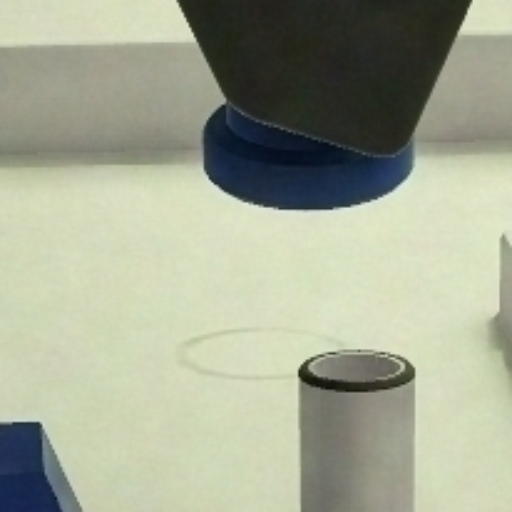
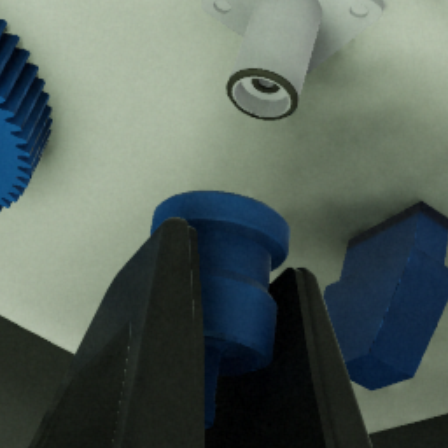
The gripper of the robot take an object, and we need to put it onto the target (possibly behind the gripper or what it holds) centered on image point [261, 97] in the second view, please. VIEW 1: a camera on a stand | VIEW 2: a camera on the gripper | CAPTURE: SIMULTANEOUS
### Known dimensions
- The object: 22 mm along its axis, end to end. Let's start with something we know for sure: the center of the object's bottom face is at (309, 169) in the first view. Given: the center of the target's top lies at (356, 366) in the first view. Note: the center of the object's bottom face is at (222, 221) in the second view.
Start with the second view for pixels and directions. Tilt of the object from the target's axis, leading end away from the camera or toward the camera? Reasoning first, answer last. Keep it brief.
If it were straight, the object would be seen about 59° from end-on
It's seen about 64° from end-on
Its tail end leans 64 - 59 = 5° away from the camera, so its leading end points toward the camera
Answer: Toward
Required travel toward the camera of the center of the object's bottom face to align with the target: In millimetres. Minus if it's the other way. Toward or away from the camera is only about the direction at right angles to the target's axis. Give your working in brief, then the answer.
The second view: leading end at (222, 221), target at (261, 97)
The first view: leading end at (309, 169), target at (356, 366)
Let g be the gap along the axis, d the offset away from the second view's camera, and s the offset to the right in the second view
s ≈ 0.0 mm
In the second view it looks 13.8 mm out along the axis: 0.77 g + 0.64 d = 13.8
In the first view it looks 13.6 mm out along the axis: 0.95 g - 0.15 d - 0.26 s = 13.6
Solving: g = 14.9 mm, d = 3.6 mm
Answer: 3.6
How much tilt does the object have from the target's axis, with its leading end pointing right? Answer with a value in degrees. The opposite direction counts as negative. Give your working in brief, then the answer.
Leading end at (222, 221)
10 mm back along its center line: (209, 308)
If it were straight, that would be at (196, 301)
The difference has a component of 14.6 px right
At about 9.86 px/mm, that's 14.6 / 9.86 = 1.5 mm
Its tail end leans asin(1.5 / 10) = 9° that way, so its leading end points left
Answer: -9
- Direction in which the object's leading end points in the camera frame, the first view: [0.00, 0.90, 0.44]
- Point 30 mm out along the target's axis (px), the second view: (186, 331)
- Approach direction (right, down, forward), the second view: [0.26, -0.74, 0.61]
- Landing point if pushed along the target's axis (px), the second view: (255, 117)
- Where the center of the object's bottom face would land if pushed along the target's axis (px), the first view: (310, 374)
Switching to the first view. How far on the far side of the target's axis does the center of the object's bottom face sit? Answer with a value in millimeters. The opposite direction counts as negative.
-1.9
